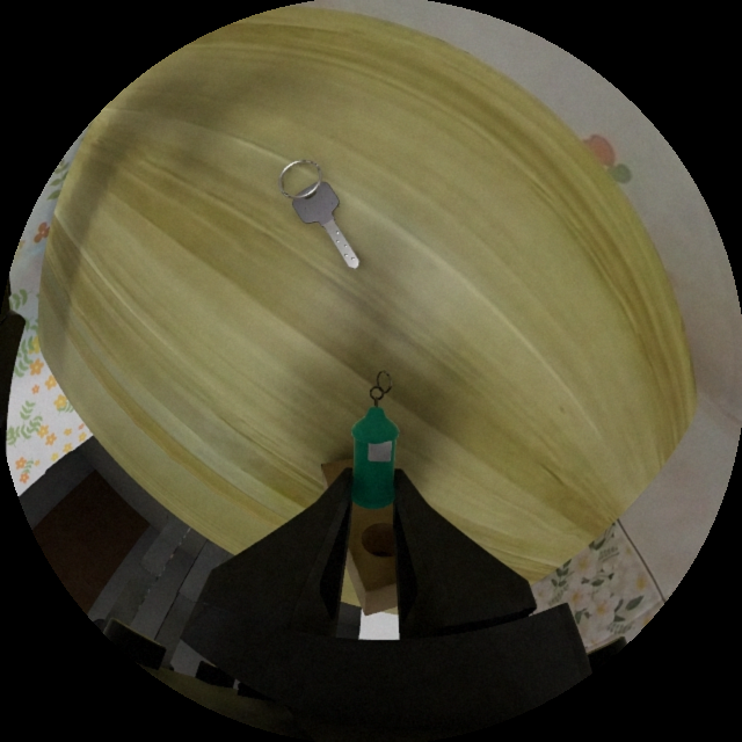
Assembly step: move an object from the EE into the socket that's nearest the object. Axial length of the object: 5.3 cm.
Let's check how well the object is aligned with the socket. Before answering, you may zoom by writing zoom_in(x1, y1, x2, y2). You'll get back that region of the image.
zoom_in(250, 350, 570, 670)
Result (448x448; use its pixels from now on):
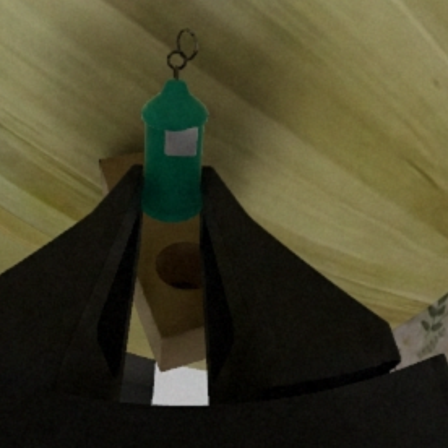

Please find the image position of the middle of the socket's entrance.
(186, 265)

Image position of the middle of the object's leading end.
(171, 203)

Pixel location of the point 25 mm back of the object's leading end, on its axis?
(174, 131)

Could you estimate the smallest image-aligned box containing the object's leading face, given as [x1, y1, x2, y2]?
[140, 185, 203, 223]

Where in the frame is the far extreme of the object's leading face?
(173, 185)

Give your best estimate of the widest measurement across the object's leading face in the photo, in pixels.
63

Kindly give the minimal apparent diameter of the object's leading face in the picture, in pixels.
38

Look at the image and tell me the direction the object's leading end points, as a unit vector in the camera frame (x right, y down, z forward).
[-0.03, 0.98, 0.18]

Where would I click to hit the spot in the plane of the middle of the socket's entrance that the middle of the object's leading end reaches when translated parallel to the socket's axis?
(168, 265)

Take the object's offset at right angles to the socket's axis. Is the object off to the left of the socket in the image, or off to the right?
It's off to the left.

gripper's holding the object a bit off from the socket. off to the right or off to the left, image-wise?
to the left

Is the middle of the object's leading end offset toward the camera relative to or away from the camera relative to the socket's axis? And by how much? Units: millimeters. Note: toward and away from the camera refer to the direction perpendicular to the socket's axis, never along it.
0.8 mm toward

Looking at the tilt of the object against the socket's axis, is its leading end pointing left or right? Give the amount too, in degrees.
1° right

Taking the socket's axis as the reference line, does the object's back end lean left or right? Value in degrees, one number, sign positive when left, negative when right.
1

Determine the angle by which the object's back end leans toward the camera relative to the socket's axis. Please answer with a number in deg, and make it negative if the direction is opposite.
-8

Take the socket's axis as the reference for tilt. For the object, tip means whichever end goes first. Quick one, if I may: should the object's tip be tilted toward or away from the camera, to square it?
Away

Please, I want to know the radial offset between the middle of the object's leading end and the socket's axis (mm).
6.7
